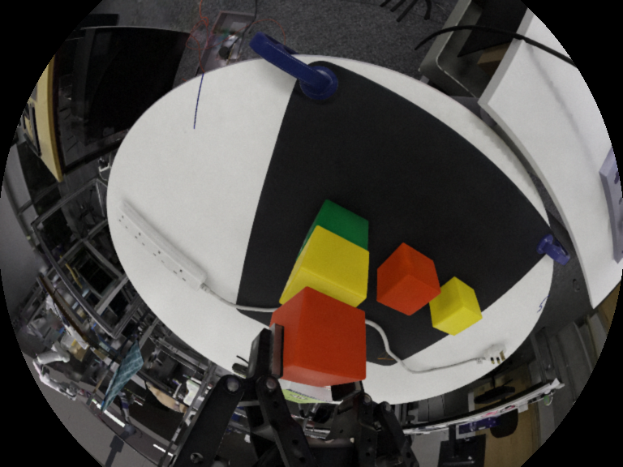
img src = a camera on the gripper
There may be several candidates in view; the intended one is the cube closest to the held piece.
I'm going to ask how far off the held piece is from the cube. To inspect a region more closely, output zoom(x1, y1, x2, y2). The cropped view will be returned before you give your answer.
zoom(230, 230, 420, 420)
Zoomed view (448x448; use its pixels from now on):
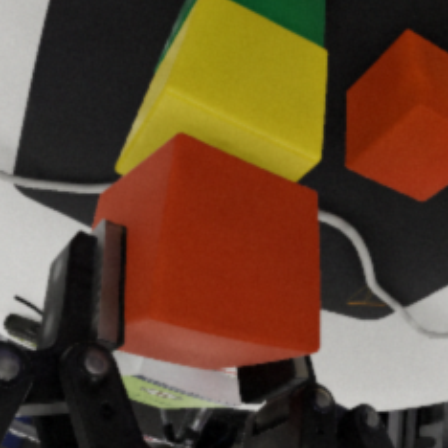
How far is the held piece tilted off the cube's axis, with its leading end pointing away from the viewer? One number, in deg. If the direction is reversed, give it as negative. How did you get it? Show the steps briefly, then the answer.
If it were straight, the held piece would be seen about 57° from end-on
It's seen about 62° from end-on
Its tail end leans 62 - 57 = 5° away from the viewer, so its leading end points toward the viewer
Answer: -5
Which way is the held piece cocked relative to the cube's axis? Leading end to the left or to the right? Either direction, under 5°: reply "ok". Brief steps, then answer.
Leading end at (204, 193)
30 mm back along its center line: (194, 284)
If it were straight, that would be at (180, 279)
The difference has a component of 14.4 px to the right
At about 3.63 px/mm, that's 14.4 / 3.63 = 4.0 mm
Its tail end leans asin(4.0 / 30) = 8° that way, so its leading end points to the left
Answer: Left
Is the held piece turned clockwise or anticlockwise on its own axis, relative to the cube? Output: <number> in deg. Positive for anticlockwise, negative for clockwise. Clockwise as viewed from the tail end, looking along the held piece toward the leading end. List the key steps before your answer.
Across its leading end, its midline runs from (134, 164) to (266, 217)
Matched to the cube, that would run from (128, 170) to (274, 212)
So it's rolled about 11° clockwise
Answer: -11
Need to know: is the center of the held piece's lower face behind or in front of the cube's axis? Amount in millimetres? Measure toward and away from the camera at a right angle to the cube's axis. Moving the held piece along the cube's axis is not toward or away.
Behind, 6.7 mm
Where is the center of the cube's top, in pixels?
(209, 169)
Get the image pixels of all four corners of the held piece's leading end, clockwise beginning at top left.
(98, 192), (179, 127), (320, 189), (222, 238)
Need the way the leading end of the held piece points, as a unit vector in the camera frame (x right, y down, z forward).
[0.11, -0.65, 0.75]
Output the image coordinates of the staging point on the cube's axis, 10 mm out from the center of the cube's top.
(201, 196)
